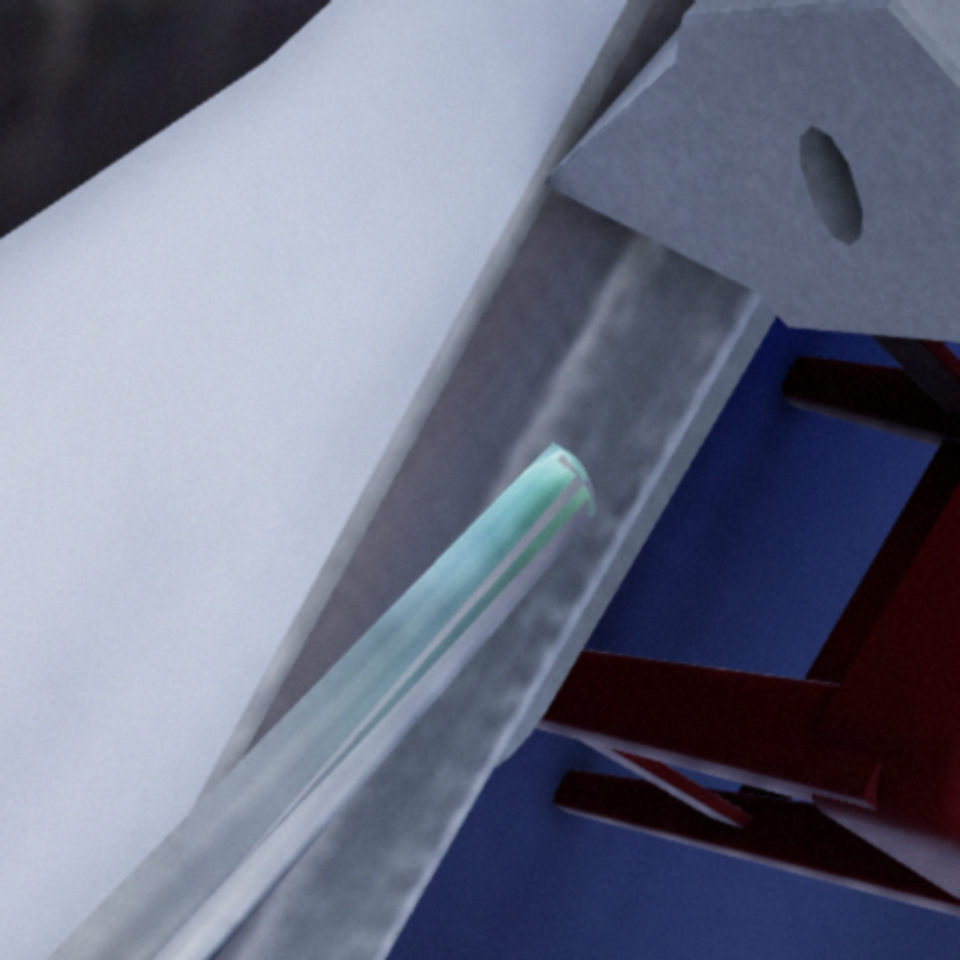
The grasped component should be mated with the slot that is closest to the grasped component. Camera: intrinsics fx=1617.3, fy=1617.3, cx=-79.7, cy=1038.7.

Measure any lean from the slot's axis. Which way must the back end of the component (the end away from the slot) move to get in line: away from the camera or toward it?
Toward it
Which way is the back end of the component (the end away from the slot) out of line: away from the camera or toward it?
Away from the camera
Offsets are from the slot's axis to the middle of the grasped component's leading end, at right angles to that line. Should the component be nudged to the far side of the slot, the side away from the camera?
Yes
